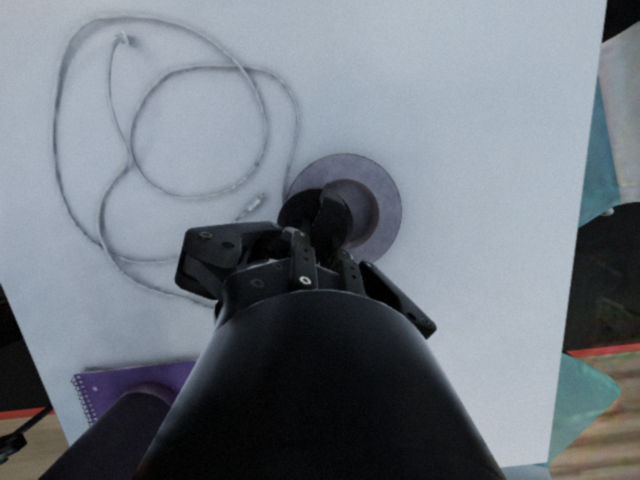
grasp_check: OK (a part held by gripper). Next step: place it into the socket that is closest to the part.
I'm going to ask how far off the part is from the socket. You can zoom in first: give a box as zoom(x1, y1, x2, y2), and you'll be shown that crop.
zoom(210, 120, 420, 330)
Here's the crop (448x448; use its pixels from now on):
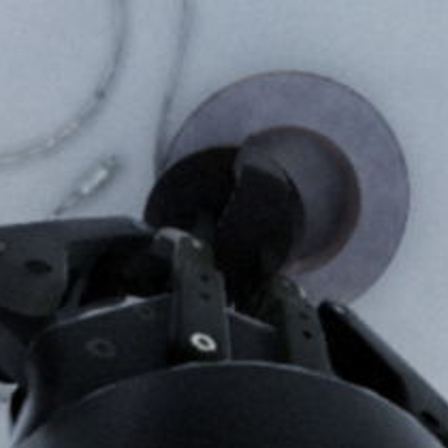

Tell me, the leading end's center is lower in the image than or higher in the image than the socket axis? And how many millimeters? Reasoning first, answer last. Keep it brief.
Leading end at [224, 220], socket at [284, 204]
Gap along the axis ≈ 7.5 mm
Pushed straight in, it lands at [224, 219]
Its miss has a component of 14.9 px toward the bottom of the picture
Scale that way ≈ 1.96 px/mm
Offset = 14.9 / 1.96 = 7.6 mm
=> Lower, 7.6 mm

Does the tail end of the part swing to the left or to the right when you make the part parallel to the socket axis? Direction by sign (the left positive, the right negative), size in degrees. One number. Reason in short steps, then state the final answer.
Leading end at [224, 220]
50 mm back along its center line: [225, 260]
If it were straight, that would be at [224, 235]
The difference has a component of 1.0 px to the right
At about 2.58 px/mm, that's 1.0 / 2.58 = 0.4 mm
Its tail end leans asin(0.4 / 50) = 0° that way
=> 0

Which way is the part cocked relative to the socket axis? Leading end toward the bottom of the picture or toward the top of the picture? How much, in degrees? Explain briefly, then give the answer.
Leading end at [224, 220]
50 mm back along its center line: [225, 260]
If it were straight, that would be at [224, 235]
The difference has a component of 25.2 px toward the bottom of the picture
At about 2.54 px/mm, that's 25.2 / 2.54 = 9.9 mm
Its tail end leans asin(9.9 / 50) = 11° that way, so its leading end points toward the top of the picture
=> Up, 11°
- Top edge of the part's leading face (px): [224, 141]
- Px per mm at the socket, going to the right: 2.0
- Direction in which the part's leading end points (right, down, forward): [-0.03, -0.38, 0.92]
